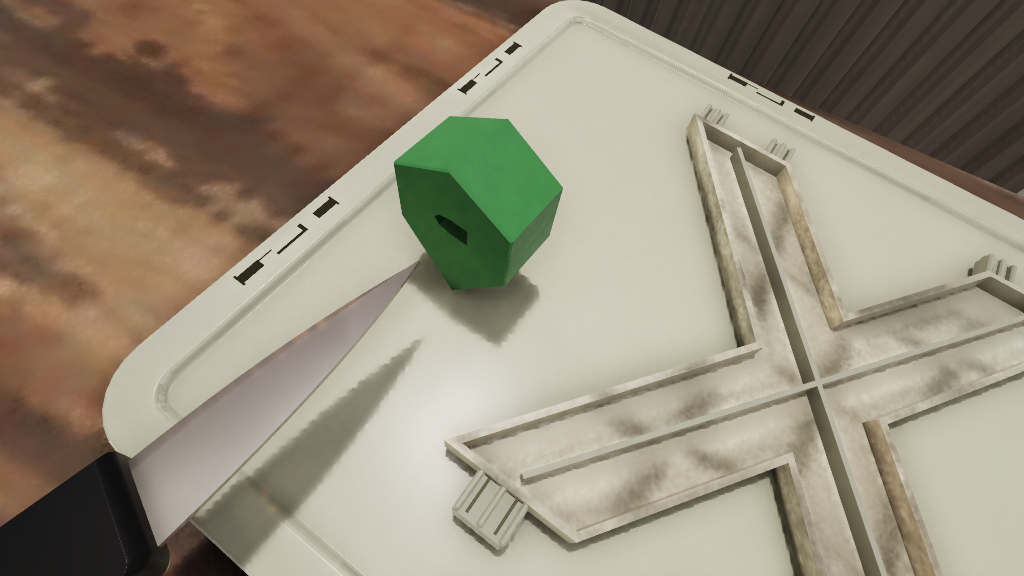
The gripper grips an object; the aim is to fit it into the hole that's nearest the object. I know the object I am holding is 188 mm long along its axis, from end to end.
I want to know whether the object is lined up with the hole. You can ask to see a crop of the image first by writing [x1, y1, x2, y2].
[330, 170, 530, 370]
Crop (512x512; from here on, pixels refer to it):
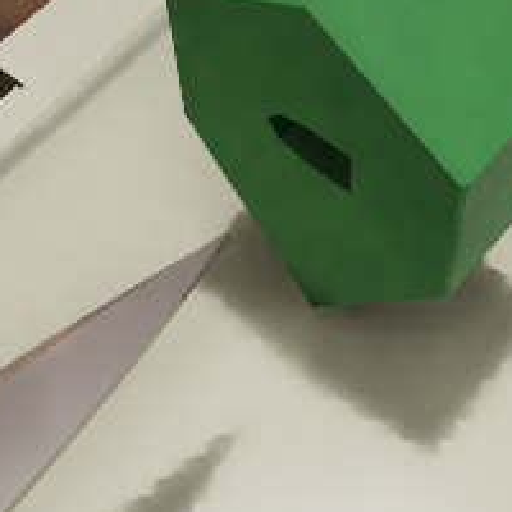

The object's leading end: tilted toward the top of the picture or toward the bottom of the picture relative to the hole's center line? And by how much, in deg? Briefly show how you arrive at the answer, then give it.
Leading end at [229, 233]
20 mm back along its center line: [66, 372]
If it were straight, that would be at [74, 383]
The difference has a component of 13.2 px toward the top of the picture
At about 11.73 px/mm, that's 13.2 / 11.73 = 1.1 mm
Its tail end leans asin(1.1 / 20) = 3° that way, so its leading end points toward the bottom of the picture
Answer: 3° down

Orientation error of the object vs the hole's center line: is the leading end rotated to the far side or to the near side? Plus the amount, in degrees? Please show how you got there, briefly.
Leading end at [229, 233]
20 mm back along its center line: [66, 372]
If it were straight, that would be at [74, 383]
The difference has a component of 2.5 px to the near side
At about 2.33 px/mm, that's 2.5 / 2.33 = 1.1 mm
Its tail end leans asin(1.1 / 20) = 3° that way, so its leading end points to the far side
Answer: 3° to the far side

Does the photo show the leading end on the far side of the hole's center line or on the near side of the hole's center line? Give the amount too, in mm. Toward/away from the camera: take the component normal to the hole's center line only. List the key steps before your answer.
Leading end at [229, 233], hole at [308, 147]
Gap along the axis ≈ 11.8 mm
Pushed straight in, it lands at [310, 154]
Its miss has a component of 3.4 px to the far side
Scale that way ≈ 4.43 px/mm
Offset = 3.4 / 4.43 = 0.8 mm
Answer: 0.8 mm to the far side

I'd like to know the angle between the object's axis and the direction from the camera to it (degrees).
66

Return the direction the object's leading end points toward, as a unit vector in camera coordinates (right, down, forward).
[0.61, -0.63, 0.49]
